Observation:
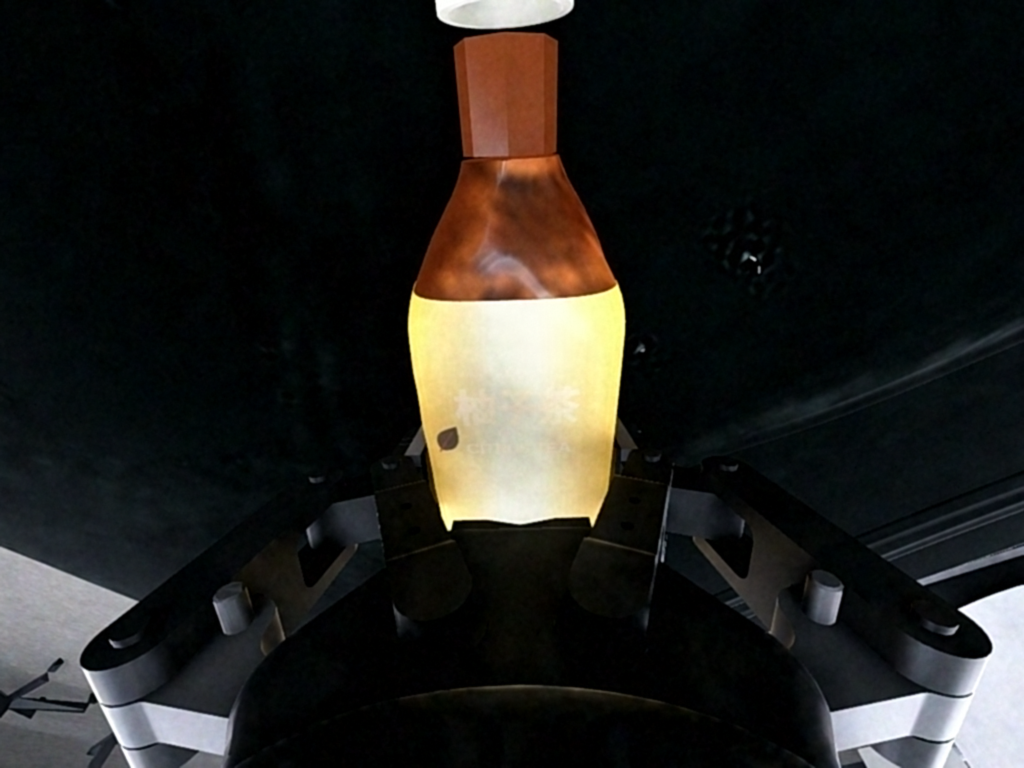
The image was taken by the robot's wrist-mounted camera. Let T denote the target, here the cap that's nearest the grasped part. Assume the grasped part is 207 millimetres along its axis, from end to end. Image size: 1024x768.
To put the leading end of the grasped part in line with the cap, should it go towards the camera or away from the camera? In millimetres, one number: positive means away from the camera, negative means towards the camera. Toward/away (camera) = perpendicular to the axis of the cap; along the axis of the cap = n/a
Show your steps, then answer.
Leading end at (505, 43), cap at (505, 13)
Gap along the axis ≈ 4.8 mm
Pushed straight in, it lands at (504, 15)
Its miss has a component of 1.8 px away from the camera
Scale that way ≈ 1.15 px/mm
Offset = 1.8 / 1.15 = 1.6 mm
Answer: -1.6
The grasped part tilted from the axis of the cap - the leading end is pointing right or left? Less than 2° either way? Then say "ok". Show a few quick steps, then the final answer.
Leading end at (505, 43)
50 mm back along its center line: (514, 267)
If it were straight, that would be at (516, 266)
The difference has a component of 1.8 px left
At about 3.44 px/mm, that's 1.8 / 3.44 = 0.5 mm
Its rear end leans asin(0.5 / 50) = 1° that way, so its leading end points right
Answer: ok
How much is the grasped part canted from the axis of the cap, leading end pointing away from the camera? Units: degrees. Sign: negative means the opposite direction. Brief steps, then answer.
If it were straight, the grasped part would be seen about 82° from end-on
It's seen about 81° from end-on
Its rear end leans 82 - 81 = 1° towards the camera, so its leading end points away from the camera
Answer: +1
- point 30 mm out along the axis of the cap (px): (512, 170)
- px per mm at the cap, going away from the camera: 1.2
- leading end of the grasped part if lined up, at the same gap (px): (506, 42)
